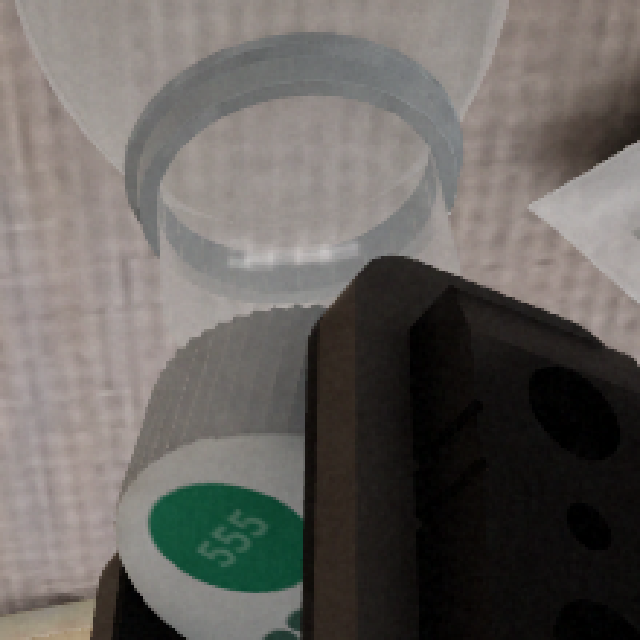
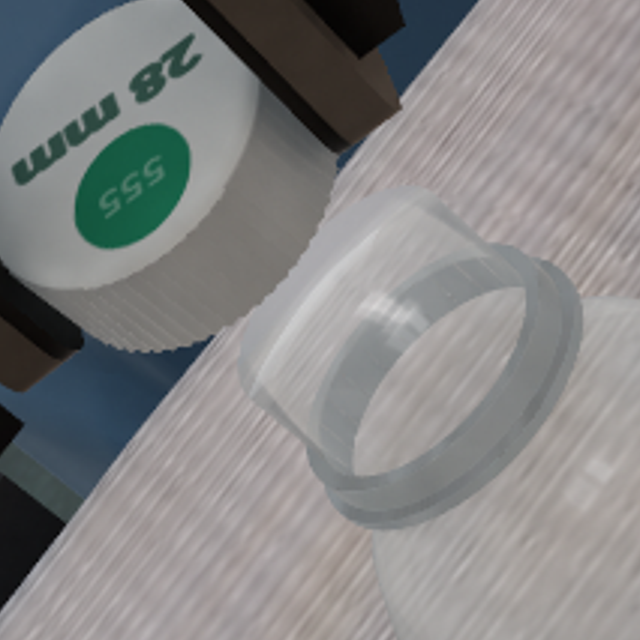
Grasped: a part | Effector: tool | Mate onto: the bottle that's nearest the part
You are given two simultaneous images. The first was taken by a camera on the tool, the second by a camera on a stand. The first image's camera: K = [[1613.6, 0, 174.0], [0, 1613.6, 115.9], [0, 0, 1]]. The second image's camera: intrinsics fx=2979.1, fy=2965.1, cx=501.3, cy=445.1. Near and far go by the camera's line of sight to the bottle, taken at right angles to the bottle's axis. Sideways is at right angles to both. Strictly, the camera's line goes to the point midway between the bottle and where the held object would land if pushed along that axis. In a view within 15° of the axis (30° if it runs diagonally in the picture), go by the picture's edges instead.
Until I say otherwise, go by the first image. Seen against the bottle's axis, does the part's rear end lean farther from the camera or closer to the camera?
Closer

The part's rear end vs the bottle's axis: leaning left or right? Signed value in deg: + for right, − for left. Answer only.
-16

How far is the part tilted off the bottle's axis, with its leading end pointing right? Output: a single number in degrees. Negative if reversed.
16

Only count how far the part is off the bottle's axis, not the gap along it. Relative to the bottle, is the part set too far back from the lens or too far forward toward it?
Too far forward toward the lens, 2.4 mm.

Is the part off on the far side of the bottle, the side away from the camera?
No
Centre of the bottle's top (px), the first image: x=311, y=296
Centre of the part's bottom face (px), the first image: x=343, y=443
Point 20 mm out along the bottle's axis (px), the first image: x=346, y=493
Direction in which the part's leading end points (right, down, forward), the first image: [0.22, -0.62, 0.75]
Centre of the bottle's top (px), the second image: x=339, y=294
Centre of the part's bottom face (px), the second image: x=198, y=203
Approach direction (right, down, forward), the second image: [0.63, 0.57, 0.53]
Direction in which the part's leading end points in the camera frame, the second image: [0.50, 0.42, 0.75]
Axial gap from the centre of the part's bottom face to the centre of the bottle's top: 17.1 mm
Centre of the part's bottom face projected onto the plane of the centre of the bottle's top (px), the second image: x=323, y=314
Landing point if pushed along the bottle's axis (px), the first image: x=314, y=277
